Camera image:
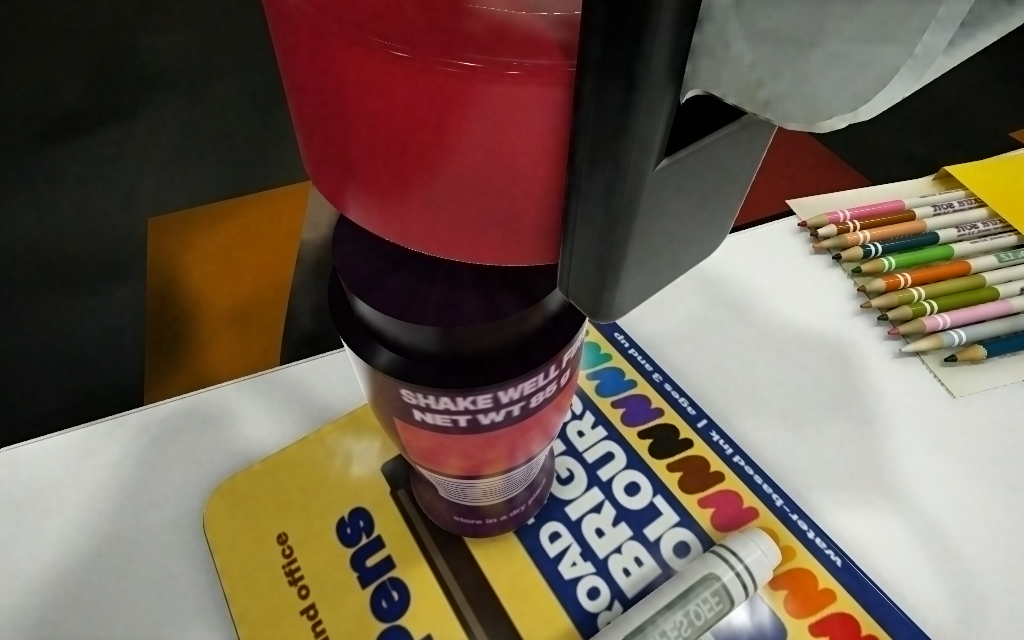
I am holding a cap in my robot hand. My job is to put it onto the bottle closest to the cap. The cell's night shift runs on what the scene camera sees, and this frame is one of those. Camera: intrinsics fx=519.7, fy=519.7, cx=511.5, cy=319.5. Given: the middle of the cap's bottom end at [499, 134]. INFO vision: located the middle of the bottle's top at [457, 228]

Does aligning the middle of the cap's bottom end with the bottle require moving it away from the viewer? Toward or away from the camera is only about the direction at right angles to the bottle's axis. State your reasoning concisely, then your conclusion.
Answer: Lower end at [499, 134], bottle at [457, 228]
Gap along the axis ≈ 21.6 mm
Pushed straight on, it lands at [501, 250]
Its miss has a component of 24.8 px toward the viewer
Scale that way ≈ 4.19 px/mm
Offset = 24.8 / 4.19 = 5.9 mm
So: Yes
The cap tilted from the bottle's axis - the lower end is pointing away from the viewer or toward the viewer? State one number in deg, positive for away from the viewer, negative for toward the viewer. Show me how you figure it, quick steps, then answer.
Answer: If it were straight, the cap would be seen about 57° from end-on
It's seen about 59° from end-on
Its rear end leans 59 - 57 = 2° away from the viewer, so its lower end points toward the viewer
So: -2
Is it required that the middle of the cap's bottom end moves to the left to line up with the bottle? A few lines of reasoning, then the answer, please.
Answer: Lower end at [499, 134], bottle at [457, 228]
Gap along the axis ≈ 21.6 mm
Pushed straight on, it lands at [501, 250]
Its miss has a component of 42.6 px to the right
Scale that way ≈ 5.97 px/mm
Offset = 42.6 / 5.97 = 7.1 mm
So: Yes
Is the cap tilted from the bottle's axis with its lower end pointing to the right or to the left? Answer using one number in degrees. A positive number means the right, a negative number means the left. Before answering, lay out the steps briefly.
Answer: Lower end at [499, 134]
10 mm back along its center line: [504, 56]
If it were straight, that would be at [498, 58]
The difference has a component of 6.9 px to the right
At about 8.57 px/mm, that's 6.9 / 8.57 = 0.8 mm
Its rear end leans asin(0.8 / 10) = 5° that way, so its lower end points to the left
So: -5
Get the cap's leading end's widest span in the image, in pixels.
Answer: 386
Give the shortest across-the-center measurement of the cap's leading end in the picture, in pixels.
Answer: 216
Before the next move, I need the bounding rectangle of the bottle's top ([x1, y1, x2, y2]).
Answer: [331, 153, 581, 328]
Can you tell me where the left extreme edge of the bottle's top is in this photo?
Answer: [331, 235]
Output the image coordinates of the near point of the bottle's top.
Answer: [460, 328]
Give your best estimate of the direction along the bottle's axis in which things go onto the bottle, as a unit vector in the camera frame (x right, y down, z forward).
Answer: [0.00, 0.60, 0.80]
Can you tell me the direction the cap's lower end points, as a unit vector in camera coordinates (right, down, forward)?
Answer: [-0.08, 0.63, 0.77]
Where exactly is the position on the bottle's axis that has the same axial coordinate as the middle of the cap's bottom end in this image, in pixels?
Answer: [444, 112]
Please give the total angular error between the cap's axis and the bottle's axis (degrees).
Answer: 5
